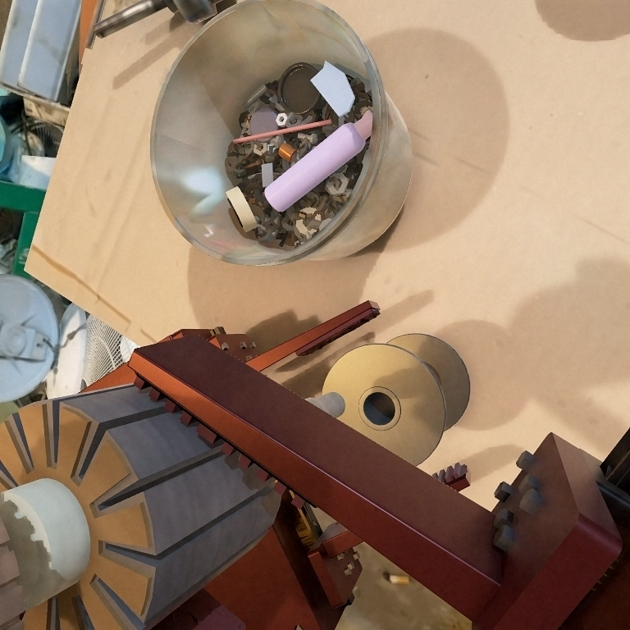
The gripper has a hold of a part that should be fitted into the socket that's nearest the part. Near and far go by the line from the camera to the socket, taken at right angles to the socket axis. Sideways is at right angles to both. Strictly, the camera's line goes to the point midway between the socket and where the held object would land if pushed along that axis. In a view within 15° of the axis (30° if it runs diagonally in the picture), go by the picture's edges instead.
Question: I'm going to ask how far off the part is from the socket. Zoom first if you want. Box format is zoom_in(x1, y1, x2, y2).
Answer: zoom_in(300, 330, 430, 460)
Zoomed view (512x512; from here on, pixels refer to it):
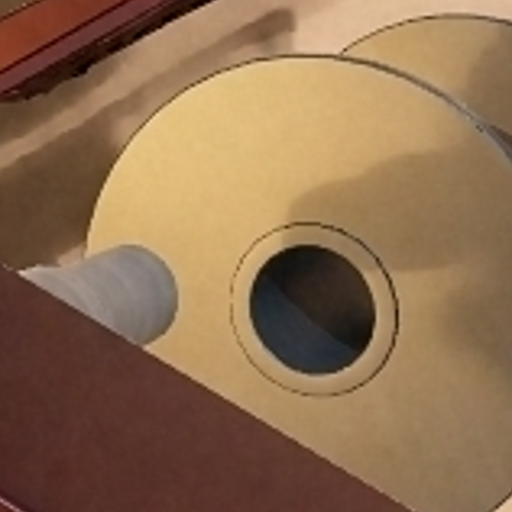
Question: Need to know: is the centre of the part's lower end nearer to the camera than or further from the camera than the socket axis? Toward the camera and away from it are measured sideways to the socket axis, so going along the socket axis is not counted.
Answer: Further
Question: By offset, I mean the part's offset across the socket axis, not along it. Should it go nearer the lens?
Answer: Yes
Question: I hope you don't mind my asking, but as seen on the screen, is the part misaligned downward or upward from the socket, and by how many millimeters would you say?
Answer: Upward, 10 mm
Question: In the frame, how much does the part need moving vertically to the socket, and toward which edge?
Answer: 10 mm, toward the bottom edge
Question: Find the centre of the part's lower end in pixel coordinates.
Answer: x=136, y=292
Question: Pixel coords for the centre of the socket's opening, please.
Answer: x=311, y=310
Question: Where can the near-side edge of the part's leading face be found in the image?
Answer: x=175, y=269
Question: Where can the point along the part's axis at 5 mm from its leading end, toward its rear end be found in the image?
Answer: x=114, y=302
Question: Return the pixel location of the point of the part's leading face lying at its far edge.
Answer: x=96, y=315
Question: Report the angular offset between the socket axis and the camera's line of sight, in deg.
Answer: 22
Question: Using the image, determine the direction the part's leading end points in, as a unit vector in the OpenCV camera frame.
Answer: [0.44, -0.03, 0.90]
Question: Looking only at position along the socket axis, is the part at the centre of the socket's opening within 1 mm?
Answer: No
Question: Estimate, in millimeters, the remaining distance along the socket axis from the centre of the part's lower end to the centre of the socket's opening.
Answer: 24 mm
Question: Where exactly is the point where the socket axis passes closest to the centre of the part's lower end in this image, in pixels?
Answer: x=230, y=361
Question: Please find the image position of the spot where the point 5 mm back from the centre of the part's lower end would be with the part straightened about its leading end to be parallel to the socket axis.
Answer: x=115, y=302
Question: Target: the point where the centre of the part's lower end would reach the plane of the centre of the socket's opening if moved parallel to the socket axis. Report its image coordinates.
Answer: x=225, y=249
